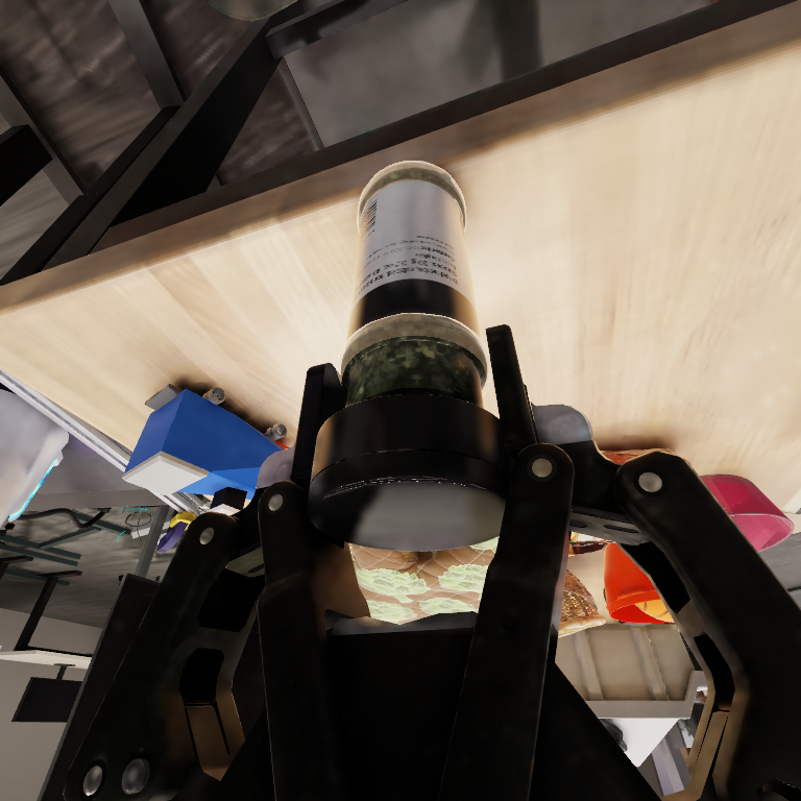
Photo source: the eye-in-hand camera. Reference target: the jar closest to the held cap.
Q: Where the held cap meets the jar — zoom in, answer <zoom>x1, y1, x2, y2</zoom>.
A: <zoom>270, 300, 550, 580</zoom>
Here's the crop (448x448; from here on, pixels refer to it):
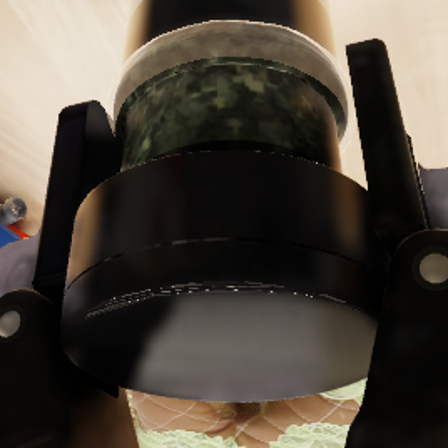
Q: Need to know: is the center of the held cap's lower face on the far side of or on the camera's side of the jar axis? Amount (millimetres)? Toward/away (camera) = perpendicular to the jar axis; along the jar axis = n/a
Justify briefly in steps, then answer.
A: Leading end at (229, 238), jar at (231, 211)
Gap along the axis ≈ 10.7 mm
Pushed straight on, it lands at (228, 184)
Its miss has a component of 27.2 px towards the camera
Scale that way ≈ 3.19 px/mm
Offset = 27.2 / 3.19 = 8.5 mm
Answer: camera's side, 8.5 mm
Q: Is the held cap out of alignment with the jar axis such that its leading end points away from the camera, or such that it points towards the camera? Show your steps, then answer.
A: Leading end at (229, 238)
10 mm back along its center line: (229, 295)
If it were straight, that would be at (229, 294)
The difference has a component of 1.3 px away from the camera
At about 2.95 px/mm, that's 1.3 / 2.95 = 0.4 mm
Its rear end leans asin(0.4 / 10) = 2° that way, so its leading end points towards the camera
Answer: towards
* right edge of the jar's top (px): (346, 210)
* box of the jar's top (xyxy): [119, 141, 346, 266]
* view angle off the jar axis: 57°
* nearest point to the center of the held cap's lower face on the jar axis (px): (232, 263)
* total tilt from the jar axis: 3°
